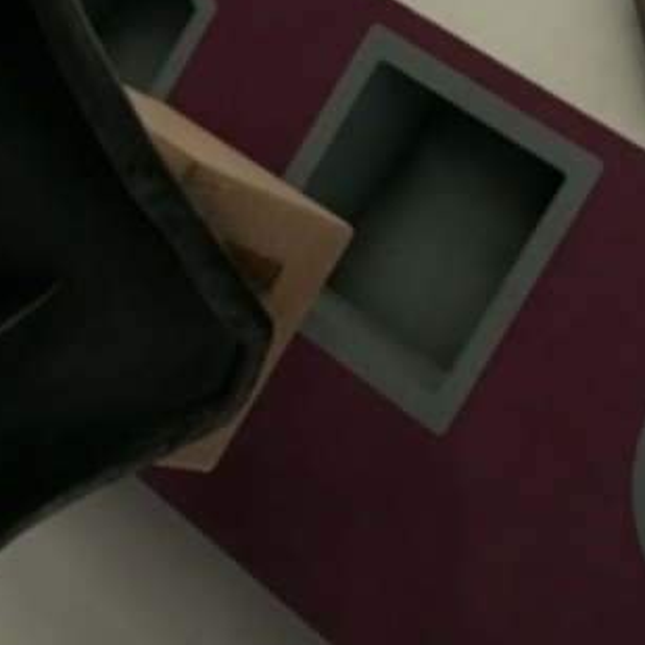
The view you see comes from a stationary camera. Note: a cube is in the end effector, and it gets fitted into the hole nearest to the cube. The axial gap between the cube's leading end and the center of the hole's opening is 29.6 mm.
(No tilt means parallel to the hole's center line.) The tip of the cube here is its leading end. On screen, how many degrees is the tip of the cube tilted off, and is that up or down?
2.4°, down
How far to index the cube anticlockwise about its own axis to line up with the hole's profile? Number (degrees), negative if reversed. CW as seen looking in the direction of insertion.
-1.3
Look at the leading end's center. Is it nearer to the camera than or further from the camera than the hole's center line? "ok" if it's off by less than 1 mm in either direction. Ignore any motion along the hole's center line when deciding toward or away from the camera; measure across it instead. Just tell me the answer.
Further
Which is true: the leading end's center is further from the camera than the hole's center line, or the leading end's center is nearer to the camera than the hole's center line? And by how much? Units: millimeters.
6.6 mm further
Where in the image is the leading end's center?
(188, 282)
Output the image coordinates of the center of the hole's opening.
(406, 222)
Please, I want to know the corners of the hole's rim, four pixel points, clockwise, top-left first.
(380, 57), (568, 174), (434, 397), (257, 266)
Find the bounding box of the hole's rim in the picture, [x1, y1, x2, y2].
[257, 57, 568, 397]
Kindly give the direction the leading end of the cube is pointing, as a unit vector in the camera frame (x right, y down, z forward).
[0.40, 0.22, 0.89]
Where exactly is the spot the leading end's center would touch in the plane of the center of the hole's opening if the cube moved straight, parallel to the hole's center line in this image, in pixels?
(330, 316)
